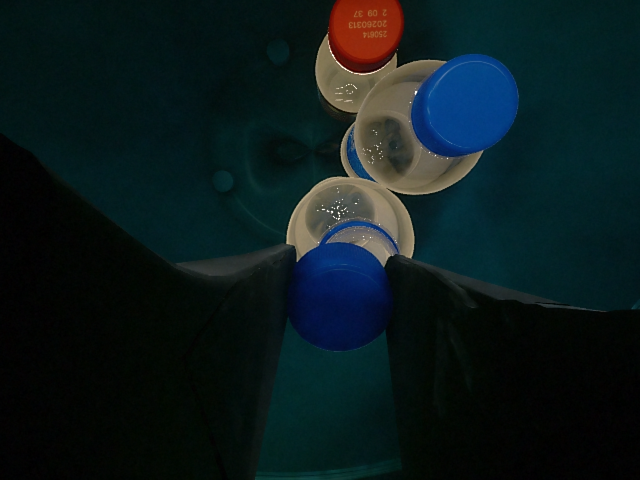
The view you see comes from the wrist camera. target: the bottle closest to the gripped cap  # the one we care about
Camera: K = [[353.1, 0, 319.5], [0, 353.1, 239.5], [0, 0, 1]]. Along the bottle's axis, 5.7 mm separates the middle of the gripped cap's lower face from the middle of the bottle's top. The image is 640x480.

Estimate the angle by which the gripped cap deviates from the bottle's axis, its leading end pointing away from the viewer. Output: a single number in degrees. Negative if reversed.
-11

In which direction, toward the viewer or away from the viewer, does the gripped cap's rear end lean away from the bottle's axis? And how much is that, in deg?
11° away

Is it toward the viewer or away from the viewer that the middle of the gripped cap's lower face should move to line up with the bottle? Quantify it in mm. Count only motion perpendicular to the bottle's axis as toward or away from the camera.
1.3 mm toward

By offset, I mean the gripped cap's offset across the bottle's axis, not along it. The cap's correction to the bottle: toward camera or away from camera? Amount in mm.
Toward camera, 1.3 mm.

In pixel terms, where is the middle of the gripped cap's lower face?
(338, 287)

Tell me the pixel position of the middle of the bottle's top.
(361, 273)

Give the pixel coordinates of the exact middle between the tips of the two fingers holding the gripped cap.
(343, 243)

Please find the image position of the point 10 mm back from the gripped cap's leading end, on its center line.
(339, 304)

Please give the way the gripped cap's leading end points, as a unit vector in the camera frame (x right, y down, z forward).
[0.01, -0.36, 0.93]

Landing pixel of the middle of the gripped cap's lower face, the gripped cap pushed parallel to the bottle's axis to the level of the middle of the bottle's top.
(337, 282)

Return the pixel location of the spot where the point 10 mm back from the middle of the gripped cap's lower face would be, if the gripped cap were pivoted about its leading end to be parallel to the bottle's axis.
(339, 298)
